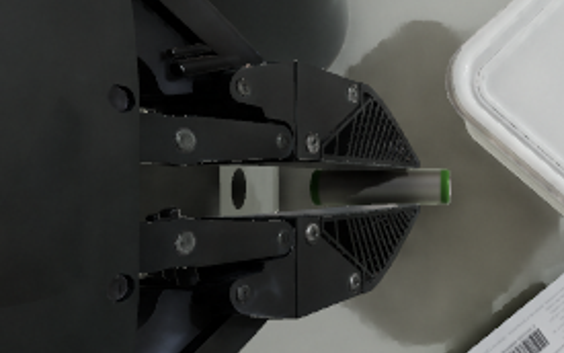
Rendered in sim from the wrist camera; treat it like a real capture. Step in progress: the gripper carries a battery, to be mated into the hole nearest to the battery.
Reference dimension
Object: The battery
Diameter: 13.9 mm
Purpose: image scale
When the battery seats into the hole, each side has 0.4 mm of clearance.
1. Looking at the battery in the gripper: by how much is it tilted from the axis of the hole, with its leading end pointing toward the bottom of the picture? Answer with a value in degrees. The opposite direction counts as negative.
0

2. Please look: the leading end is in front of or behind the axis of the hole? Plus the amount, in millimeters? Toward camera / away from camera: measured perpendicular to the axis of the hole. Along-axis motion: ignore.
4.9 mm behind

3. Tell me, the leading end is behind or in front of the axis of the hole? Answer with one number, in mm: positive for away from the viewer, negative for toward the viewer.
4.9

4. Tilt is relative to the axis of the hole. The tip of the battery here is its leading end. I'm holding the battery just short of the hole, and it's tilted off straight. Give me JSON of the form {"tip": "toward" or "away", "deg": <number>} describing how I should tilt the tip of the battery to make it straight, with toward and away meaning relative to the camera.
{"tip": "toward", "deg": 4}

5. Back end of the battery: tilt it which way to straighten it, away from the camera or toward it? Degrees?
Away from the camera, 4°
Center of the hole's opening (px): (238, 188)
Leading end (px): (311, 187)
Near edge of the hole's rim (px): (231, 188)
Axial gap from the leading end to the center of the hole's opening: 21.7 mm
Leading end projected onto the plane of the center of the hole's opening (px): (243, 187)
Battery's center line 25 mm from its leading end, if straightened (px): (383, 187)
